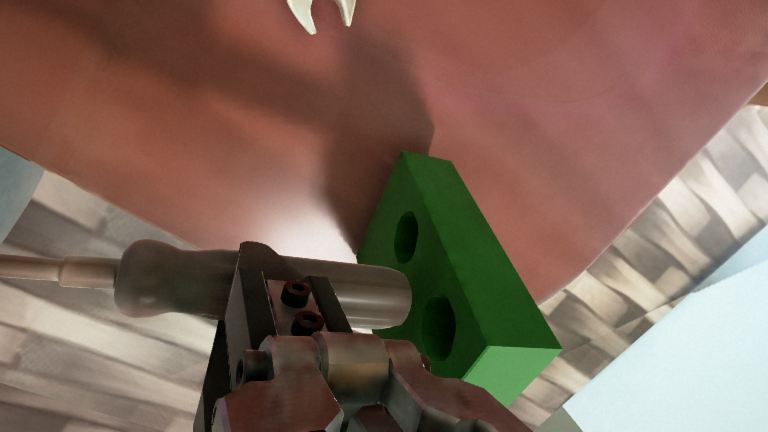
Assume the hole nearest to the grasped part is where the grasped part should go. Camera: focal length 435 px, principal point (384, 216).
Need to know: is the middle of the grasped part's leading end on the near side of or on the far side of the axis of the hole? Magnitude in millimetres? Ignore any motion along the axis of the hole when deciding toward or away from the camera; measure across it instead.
Far side, 10.4 mm

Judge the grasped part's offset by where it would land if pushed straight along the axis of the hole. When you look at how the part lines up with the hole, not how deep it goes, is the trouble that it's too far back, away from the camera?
Yes

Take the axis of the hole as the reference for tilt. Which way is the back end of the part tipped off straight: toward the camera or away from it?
The back end is tipped toward the camera.

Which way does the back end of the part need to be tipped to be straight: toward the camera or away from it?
The back end needs to be tipped away from the camera.

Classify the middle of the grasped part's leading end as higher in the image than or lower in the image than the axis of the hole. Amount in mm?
Higher, 8.2 mm

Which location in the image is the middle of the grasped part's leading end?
(403, 299)

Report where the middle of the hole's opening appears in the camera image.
(437, 327)

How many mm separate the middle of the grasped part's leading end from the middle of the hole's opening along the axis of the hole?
7.9 mm

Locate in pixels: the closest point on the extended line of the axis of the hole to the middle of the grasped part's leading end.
(415, 326)

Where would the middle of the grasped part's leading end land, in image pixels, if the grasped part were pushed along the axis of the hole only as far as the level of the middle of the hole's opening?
(423, 301)

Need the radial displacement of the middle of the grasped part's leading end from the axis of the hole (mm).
13.3 mm
